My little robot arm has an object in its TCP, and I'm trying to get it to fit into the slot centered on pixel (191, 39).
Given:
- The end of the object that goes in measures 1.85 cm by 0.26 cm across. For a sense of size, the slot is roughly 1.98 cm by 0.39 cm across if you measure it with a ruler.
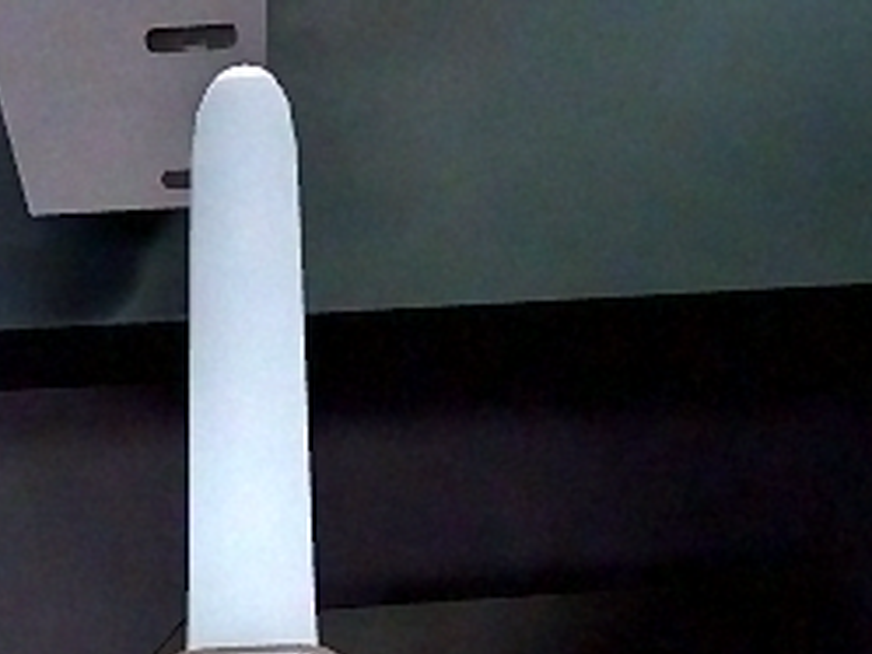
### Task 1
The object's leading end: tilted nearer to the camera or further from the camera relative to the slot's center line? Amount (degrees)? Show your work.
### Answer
If it were straight, the object would be seen about 24° from end-on
It's seen about 28° from end-on
Its back end leans 28 - 24 = 4° further from the camera, so its leading end points nearer to the camera
So: 4° nearer

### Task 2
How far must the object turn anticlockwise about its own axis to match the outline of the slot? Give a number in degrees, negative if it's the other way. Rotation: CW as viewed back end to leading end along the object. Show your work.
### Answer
Across its leading end, its midline runs from x=221, y=75 to x=263, y=70
Matched to the slot, that would run from x=221, y=74 to x=263, y=71
So it's rolled about 1° anticlockwise
So: -1
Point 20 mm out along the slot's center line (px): x=190, y=96
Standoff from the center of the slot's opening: 13.0 mm
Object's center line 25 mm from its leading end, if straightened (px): x=243, y=150
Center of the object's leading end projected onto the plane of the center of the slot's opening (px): x=242, y=36
